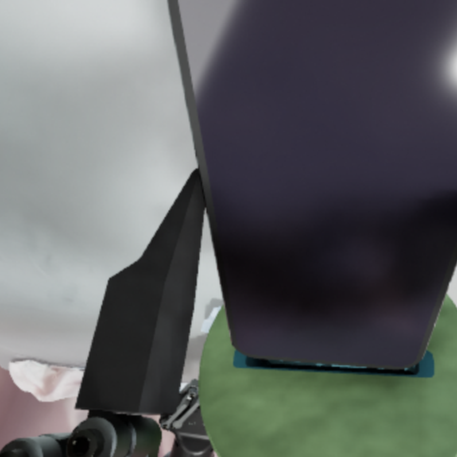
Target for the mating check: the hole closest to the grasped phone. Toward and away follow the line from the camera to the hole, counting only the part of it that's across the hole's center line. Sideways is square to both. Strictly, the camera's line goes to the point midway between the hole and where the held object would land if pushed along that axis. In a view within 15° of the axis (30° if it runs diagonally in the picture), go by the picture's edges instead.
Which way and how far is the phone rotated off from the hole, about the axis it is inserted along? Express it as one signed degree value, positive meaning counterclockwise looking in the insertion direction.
+2°
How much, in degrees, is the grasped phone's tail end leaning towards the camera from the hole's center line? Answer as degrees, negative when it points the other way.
-12
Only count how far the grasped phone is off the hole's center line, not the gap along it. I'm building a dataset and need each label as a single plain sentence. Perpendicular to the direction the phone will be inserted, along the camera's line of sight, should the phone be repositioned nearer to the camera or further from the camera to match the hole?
It should be repositioned further from the camera.
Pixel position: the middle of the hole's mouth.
(328, 359)
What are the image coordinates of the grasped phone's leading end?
(324, 356)
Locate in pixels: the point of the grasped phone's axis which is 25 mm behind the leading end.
(327, 313)
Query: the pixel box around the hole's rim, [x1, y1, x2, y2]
[244, 344, 419, 375]
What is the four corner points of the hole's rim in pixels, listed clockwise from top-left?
(248, 344), (418, 351), (419, 375), (244, 366)
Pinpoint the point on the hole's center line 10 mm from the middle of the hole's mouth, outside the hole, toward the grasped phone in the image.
(324, 351)
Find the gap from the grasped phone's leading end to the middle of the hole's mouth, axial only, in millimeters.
10.6 mm
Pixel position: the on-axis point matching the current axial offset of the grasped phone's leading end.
(324, 351)
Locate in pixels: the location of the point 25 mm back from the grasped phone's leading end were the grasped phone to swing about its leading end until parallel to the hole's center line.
(313, 334)
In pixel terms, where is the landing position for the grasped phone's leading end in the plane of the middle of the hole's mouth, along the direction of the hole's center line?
(328, 364)
